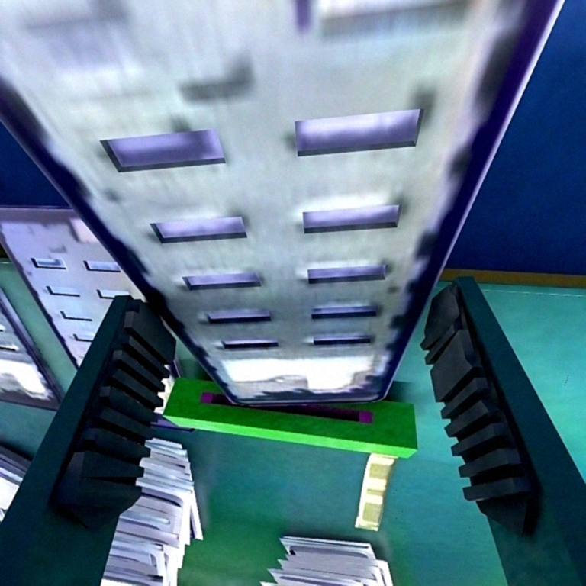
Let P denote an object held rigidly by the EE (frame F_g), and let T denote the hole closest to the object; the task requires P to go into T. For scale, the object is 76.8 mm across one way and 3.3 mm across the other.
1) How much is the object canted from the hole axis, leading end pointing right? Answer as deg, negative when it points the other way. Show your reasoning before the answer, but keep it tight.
Leading end at (307, 401)
50 mm back along its center line: (299, 360)
If it were straight, that would be at (299, 360)
The difference has a component of 0.2 px right
At about 2.59 px/mm, that's 0.2 / 2.59 = 0.1 mm
Its back end leans asin(0.1 / 50) = 0° that way
Final answer: 0

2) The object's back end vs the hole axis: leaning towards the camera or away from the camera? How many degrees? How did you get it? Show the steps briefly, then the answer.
If it were straight, the object would be seen about 17° from end-on
It's seen about 18° from end-on
Its back end leans 18 - 17 = 1° away from the camera, so its leading end points towards the camera
Final answer: Away, 1°

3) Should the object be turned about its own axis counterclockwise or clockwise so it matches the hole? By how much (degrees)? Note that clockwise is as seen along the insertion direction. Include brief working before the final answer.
Across its leading end, its midline runs from (243, 402) to (372, 399)
Matched to the hole, that would run from (245, 394) to (373, 408)
So it's rolled about 8° counterclockwise
Final answer: Clockwise, 8°
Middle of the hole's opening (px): (283, 406)
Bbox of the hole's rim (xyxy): [210, 393, 359, 421]
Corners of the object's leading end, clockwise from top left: (243, 399), (372, 396), (373, 402), (243, 406)
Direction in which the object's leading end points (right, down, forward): [0.09, 0.60, 0.79]
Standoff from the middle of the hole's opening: 1.8 mm
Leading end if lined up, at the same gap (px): (282, 405)
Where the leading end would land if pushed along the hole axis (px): (307, 402)
